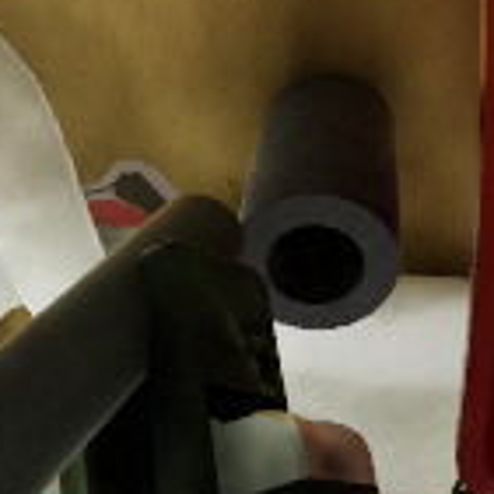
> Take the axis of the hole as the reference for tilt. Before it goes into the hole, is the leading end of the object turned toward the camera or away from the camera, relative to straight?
away
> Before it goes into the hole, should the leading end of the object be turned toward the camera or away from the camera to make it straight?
toward
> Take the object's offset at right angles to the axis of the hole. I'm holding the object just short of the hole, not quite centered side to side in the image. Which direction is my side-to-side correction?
Rightward.
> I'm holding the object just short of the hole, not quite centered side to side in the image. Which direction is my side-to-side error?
Leftward.
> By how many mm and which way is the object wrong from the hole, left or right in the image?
20 mm left
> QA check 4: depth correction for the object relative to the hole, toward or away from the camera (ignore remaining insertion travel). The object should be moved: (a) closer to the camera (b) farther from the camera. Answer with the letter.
b
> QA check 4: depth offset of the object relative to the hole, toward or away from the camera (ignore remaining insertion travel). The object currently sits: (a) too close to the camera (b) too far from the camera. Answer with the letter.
a
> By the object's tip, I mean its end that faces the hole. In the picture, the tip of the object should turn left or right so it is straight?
left
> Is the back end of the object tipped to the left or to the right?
left
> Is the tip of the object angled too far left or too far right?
Too far right
